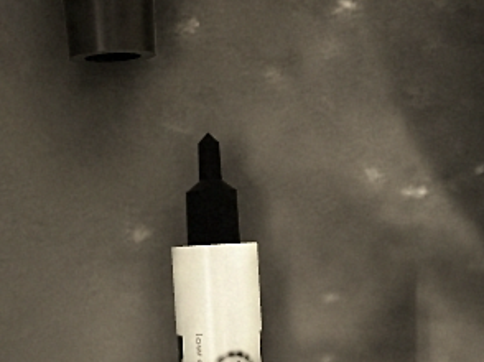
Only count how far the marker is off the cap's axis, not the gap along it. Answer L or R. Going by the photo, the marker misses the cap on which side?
R
